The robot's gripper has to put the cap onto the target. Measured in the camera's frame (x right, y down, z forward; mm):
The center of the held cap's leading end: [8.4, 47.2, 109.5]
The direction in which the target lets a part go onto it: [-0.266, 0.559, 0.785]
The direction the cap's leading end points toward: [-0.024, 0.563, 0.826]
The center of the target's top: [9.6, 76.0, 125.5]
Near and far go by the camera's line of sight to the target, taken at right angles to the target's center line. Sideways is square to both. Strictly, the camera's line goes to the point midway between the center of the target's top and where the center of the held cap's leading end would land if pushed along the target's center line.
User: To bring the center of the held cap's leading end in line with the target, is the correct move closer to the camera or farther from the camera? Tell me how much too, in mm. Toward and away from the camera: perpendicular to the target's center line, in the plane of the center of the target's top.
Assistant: 3.0 mm farther
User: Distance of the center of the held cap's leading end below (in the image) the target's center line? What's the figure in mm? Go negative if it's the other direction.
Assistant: -16.5
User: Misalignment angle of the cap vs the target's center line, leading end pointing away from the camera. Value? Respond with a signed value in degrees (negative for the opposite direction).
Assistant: +13
